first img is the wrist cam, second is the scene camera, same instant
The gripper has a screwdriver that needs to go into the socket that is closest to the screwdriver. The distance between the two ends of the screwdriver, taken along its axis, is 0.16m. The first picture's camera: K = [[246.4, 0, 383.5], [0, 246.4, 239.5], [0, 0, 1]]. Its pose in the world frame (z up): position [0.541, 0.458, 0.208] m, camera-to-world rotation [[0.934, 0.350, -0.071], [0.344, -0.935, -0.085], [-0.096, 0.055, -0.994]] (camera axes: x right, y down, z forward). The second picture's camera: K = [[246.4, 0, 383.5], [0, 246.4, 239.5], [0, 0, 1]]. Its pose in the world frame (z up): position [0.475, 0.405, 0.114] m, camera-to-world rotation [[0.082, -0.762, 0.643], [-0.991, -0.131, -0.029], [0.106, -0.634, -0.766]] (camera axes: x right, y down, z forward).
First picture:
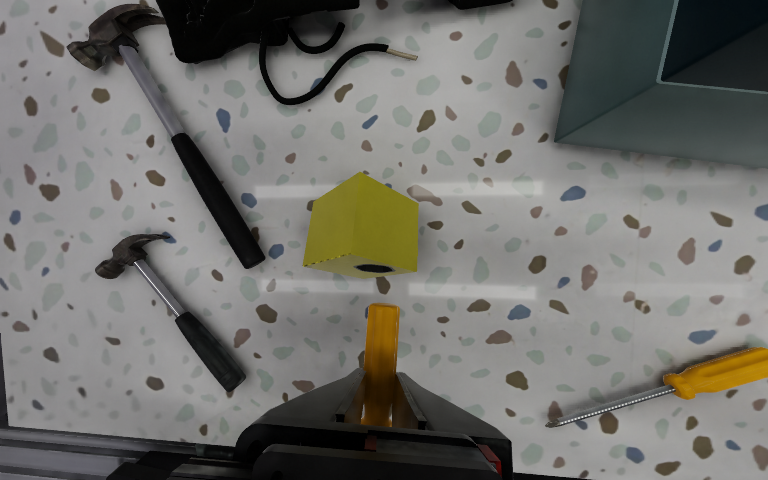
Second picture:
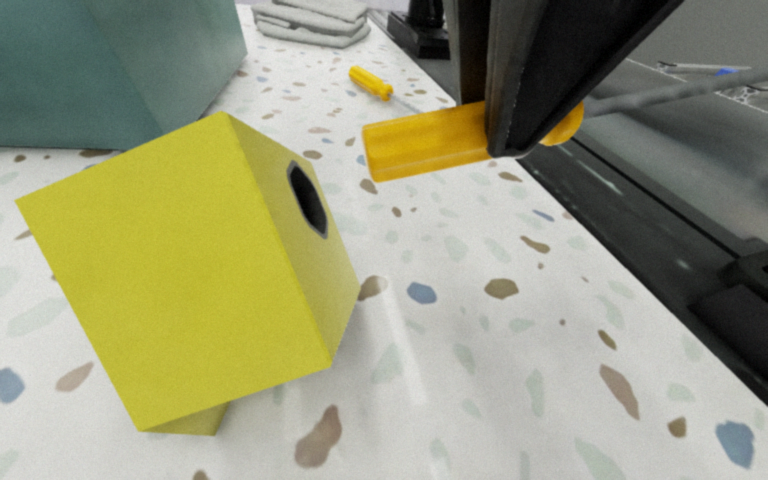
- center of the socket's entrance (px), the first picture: (374,268)
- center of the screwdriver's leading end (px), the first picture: (384,303)
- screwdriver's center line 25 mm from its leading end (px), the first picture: (381,350)
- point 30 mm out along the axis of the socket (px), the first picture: (370,320)
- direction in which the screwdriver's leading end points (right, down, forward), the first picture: [0.07, -0.99, 0.14]
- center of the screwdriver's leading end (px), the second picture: (364,156)
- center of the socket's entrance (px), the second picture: (310,200)
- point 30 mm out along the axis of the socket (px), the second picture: (402,164)
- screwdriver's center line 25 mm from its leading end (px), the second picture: (441,140)
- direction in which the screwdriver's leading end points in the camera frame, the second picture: [-0.97, 0.22, -0.06]
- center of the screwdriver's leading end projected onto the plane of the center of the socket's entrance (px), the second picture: (305,180)
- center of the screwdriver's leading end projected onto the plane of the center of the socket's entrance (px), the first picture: (386,268)

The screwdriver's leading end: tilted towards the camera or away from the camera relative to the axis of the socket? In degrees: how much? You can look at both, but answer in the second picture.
5 deg towards

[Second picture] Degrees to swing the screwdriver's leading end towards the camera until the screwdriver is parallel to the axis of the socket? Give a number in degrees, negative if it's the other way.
-5

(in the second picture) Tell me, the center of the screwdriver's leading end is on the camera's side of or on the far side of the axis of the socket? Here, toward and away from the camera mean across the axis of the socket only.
far side
